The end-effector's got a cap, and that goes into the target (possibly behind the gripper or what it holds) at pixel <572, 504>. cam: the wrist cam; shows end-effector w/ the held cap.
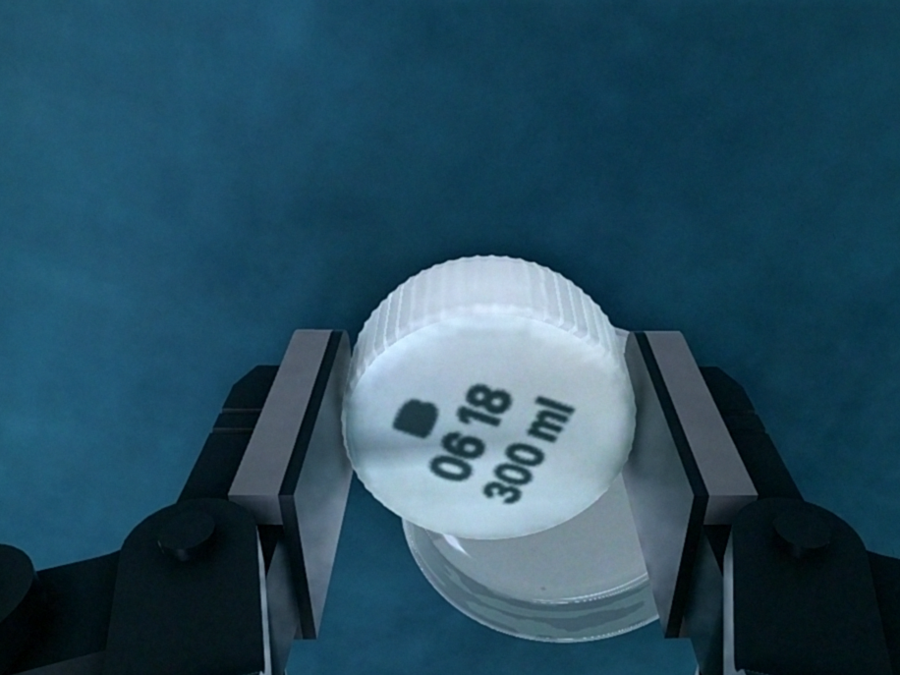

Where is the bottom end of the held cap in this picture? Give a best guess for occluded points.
x=487, y=369

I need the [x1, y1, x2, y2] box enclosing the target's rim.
[406, 347, 737, 638]

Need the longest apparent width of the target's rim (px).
334

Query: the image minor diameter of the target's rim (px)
287

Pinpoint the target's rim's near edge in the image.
x=551, y=349

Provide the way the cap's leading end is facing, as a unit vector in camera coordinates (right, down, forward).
[-0.01, -0.56, 0.83]

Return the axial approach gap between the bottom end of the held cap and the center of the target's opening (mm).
6.2

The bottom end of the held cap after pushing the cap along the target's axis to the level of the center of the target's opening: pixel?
x=486, y=355

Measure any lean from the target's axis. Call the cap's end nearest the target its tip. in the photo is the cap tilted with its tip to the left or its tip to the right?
right

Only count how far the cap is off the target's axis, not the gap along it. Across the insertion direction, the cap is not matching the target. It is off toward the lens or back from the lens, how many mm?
Toward the lens, 29.7 mm.

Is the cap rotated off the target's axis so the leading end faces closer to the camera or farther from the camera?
Closer

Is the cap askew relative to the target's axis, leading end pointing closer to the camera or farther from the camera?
Closer
